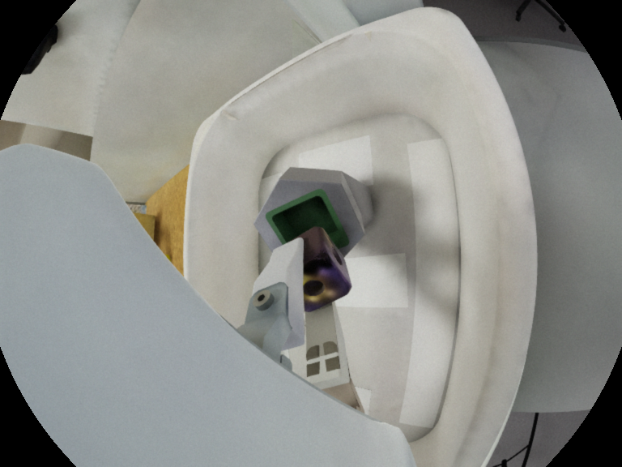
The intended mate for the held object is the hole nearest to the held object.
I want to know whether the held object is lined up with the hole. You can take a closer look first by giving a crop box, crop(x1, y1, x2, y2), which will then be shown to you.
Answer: crop(250, 160, 420, 330)
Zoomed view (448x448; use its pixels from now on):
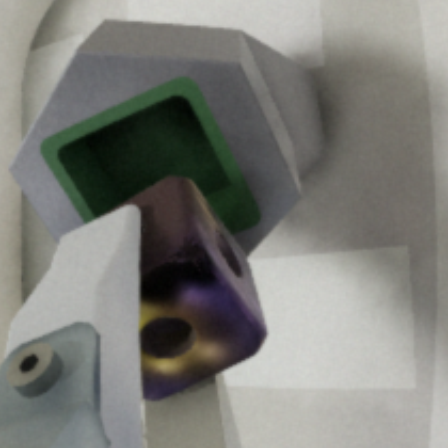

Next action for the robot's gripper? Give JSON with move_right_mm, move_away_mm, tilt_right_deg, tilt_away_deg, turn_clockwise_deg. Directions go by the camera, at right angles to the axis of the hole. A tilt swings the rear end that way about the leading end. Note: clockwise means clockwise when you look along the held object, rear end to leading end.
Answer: {"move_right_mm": -6.5, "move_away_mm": -11.7, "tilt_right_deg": -9, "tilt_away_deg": 2, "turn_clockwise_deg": 6}

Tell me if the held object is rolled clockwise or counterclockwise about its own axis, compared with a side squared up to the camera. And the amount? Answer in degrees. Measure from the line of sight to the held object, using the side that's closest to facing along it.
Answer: Counterclockwise, 29.9 degrees

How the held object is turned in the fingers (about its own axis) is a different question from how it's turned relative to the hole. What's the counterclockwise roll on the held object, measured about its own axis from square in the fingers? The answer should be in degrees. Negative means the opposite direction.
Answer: 5.8

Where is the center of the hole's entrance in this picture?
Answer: (150, 183)

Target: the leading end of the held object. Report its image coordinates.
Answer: (160, 247)

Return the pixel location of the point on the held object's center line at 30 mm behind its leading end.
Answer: (166, 325)

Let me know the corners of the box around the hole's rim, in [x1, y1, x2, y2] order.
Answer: [52, 90, 247, 261]

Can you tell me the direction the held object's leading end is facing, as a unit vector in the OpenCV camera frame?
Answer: [-0.04, -0.49, 0.87]

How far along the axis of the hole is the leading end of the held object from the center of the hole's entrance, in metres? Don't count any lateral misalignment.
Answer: 0.0100 m

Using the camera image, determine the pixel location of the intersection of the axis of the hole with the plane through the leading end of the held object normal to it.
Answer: (145, 202)

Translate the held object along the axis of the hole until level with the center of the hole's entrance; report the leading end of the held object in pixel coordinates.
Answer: (165, 226)

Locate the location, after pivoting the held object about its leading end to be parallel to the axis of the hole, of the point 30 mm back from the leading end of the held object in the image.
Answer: (143, 325)

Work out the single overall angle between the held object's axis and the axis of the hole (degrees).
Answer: 9.3 degrees
